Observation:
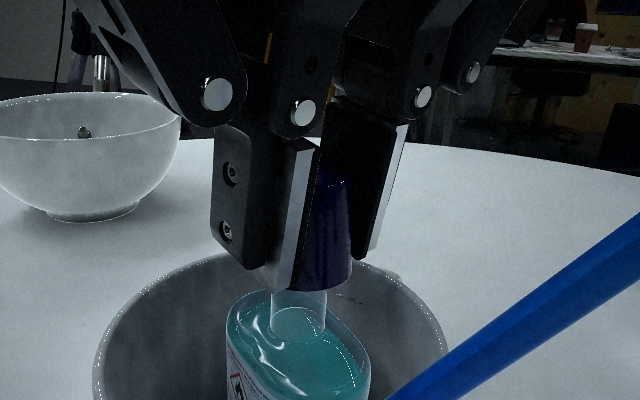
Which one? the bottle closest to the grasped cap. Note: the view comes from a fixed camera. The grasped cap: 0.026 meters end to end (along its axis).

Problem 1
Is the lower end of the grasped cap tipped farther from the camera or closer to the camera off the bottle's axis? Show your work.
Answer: If it were straight, the grasped cap would be seen about 57° from end-on
It's seen about 64° from end-on
Its tail end leans 64 - 57 = 7° farther from the camera, so its lower end points closer to the camera
So: Closer
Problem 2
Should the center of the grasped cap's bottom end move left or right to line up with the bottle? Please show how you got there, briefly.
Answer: Lower end at [309, 272], bottle at [298, 324]
Gap along the axis ≈ 17.1 mm
Pushed straight on, it lands at [306, 324]
Its miss has a component of 7.3 px right
Scale that way ≈ 3.6 px/mm
Offset = 7.3 / 3.6 = 2.0 mm
So: Left
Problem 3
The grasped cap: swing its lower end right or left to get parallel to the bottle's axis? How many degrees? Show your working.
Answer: Lower end at [309, 272]
10 mm back along its center line: [307, 236]
If it were straight, that would be at [311, 238]
The difference has a component of 3.7 px left
At about 3.91 px/mm, that's 3.7 / 3.91 = 0.9 mm
Its tail end leans asin(0.9 / 10) = 5° that way, so its lower end points right
So: 5 deg left
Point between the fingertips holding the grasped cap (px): [302, 252]
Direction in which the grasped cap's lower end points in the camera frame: [0.03, 0.96, 0.29]
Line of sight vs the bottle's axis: 51 deg
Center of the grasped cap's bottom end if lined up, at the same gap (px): [301, 271]
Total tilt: 9 deg
